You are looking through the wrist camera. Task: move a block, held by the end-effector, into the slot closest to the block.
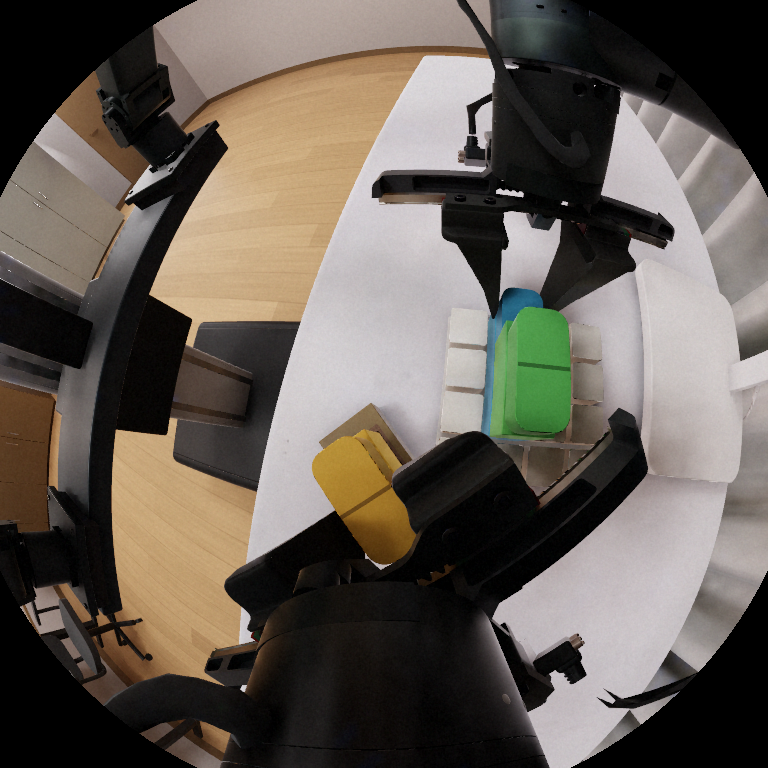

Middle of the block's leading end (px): (387, 485)
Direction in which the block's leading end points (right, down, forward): [0.18, 0.21, 0.96]

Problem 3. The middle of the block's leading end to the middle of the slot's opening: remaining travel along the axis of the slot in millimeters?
Can't tell exactly from nearly end-on: about 14 to 36 mm. A look from the side would help.
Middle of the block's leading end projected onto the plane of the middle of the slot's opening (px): (392, 482)
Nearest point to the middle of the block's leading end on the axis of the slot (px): (381, 484)
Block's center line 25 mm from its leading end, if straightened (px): (379, 491)

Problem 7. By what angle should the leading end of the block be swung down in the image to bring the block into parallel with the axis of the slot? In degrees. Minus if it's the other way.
0

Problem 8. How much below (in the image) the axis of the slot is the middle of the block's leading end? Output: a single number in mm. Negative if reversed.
1

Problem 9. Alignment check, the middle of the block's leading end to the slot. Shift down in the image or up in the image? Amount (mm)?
1 mm up

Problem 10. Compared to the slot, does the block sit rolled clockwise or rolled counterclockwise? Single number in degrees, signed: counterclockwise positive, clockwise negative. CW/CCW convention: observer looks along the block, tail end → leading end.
-1
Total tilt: 0 deg
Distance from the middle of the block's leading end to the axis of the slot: 4 mm
